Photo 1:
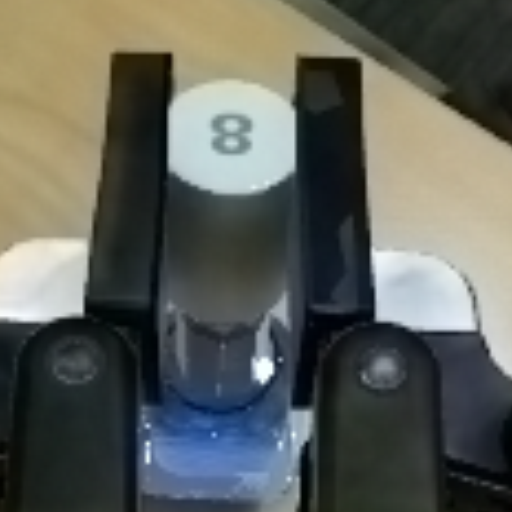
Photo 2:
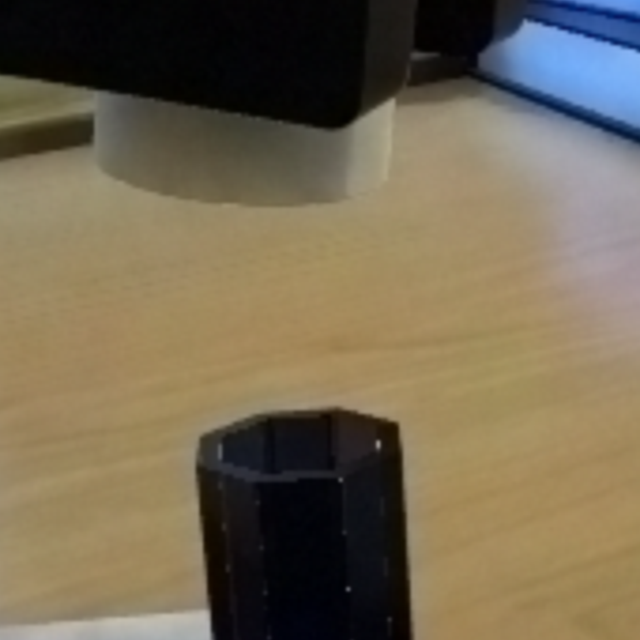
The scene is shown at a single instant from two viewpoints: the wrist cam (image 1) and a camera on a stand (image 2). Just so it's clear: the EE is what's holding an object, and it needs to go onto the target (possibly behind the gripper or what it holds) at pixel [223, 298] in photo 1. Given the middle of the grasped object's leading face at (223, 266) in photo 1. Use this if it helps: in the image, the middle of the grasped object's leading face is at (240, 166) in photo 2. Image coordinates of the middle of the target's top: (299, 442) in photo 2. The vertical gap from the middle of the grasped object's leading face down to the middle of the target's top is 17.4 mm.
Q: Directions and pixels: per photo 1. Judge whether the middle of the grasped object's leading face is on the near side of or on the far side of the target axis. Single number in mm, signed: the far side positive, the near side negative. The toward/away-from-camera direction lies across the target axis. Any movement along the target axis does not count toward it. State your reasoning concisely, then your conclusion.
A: Photo 1: bottom at (223, 266), target at (223, 298)
Photo 2: bottom at (240, 166), target at (299, 442)
Let g be the gap along the axis, d the offset away from photo 1's camera, and s the offset to the right in photo 1
s ≈ -0.3 mm
In photo 1 it looks 4.2 mm out along the axis: 0.38 g + 0.92 d = 4.2
In photo 2 it looks 16.9 mm out along the axis: 0.94 g - 0.14 d - 0.3 s = 16.9
Solving: g = 17.5 mm, d = -2.7 mm
Answer: -2.7
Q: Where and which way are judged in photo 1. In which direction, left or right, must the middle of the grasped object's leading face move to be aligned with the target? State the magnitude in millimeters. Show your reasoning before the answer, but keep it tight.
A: Bottom at (223, 266), target at (223, 298)
Gap along the axis ≈ 17.4 mm
Pushed straight on, it lands at (220, 316)
Its miss has a component of 2.5 px left
Scale that way ≈ 7.17 px/mm
Offset = 2.5 / 7.17 = 0.3 mm
Answer: 0.3 mm right
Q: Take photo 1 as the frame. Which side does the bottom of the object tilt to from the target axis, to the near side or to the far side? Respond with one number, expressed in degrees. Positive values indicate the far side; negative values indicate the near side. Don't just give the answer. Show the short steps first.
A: If it were straight, the object would be seen about 24° from end-on
It's seen about 33° from end-on
Its top leans 33 - 24 = 9° to the far side, so its bottom points to the near side
Answer: -9
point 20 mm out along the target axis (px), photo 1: (227, 240)
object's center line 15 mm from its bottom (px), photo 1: (227, 198)
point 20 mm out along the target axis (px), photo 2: (274, 125)
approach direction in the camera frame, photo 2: [0.09, 0.95, 0.31]
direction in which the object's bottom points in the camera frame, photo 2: [-0.06, 0.92, 0.39]
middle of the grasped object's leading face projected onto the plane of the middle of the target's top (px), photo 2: (262, 437)
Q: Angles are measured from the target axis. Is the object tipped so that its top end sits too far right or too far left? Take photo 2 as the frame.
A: right
